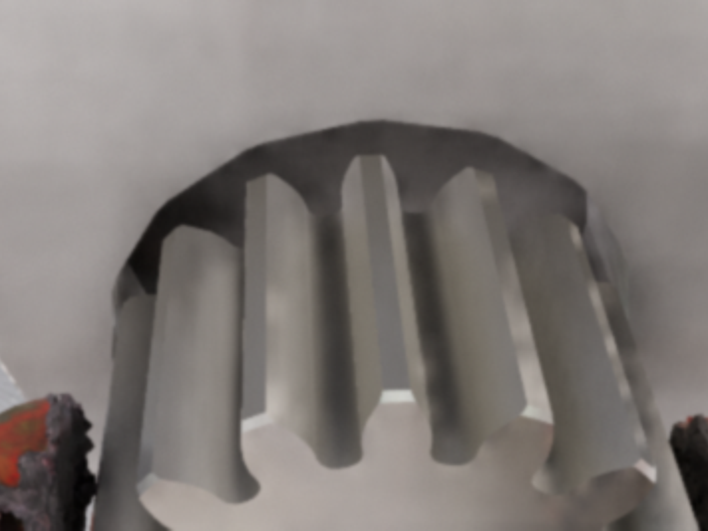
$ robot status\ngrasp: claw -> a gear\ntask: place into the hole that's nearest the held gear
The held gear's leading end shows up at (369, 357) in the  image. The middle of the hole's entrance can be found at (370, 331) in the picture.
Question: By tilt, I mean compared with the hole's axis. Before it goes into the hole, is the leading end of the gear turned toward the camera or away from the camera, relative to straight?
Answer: away
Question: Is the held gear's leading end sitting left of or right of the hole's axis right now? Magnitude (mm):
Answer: 0.4 mm left
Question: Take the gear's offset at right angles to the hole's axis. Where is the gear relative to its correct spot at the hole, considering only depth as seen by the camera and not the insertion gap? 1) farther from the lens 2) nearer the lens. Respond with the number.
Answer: 2
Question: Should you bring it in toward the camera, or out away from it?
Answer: Out away from it
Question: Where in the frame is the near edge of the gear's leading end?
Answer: (341, 153)
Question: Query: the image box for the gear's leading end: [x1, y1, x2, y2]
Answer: [120, 151, 619, 525]
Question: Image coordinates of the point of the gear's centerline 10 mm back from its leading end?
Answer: (377, 449)
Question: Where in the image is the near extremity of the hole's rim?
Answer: (342, 122)
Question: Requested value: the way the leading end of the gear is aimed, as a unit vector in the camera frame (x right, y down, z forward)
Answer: [0.00, -0.51, 0.86]
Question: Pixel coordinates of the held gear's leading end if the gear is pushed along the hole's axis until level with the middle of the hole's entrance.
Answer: (363, 313)
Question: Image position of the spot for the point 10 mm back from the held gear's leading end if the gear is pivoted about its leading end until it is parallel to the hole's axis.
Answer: (381, 452)
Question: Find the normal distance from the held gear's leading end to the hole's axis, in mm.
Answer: 2.3
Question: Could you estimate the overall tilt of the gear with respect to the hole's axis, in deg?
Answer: 3
